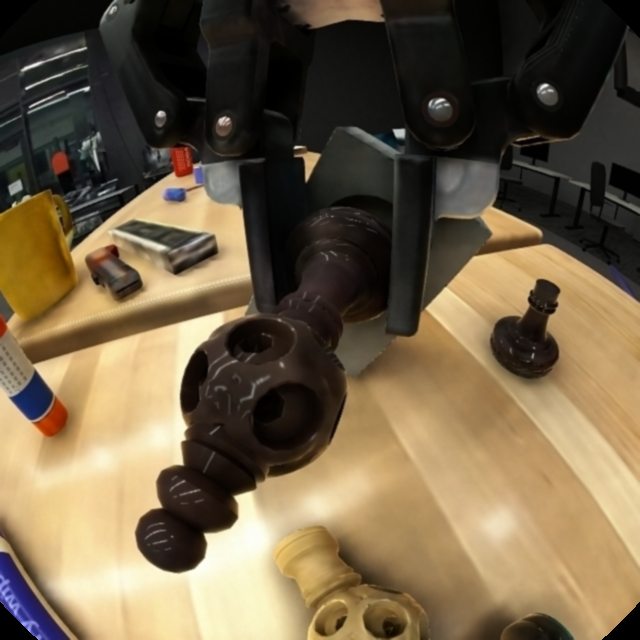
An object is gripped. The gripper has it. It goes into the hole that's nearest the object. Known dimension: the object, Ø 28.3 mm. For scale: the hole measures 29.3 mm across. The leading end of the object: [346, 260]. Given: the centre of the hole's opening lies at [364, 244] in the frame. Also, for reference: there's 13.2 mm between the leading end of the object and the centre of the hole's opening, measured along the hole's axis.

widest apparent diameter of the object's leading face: 114 px
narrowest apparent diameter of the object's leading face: 100 px
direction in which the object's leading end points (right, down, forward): [0.31, -0.56, 0.77]
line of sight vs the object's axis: 27°
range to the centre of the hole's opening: 8.5 cm
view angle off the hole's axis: 24°
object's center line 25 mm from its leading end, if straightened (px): [320, 321]
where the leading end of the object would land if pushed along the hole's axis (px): [354, 241]
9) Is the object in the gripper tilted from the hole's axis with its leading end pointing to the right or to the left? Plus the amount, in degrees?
3° right
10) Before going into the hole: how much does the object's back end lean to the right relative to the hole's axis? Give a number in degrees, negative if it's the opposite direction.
-3
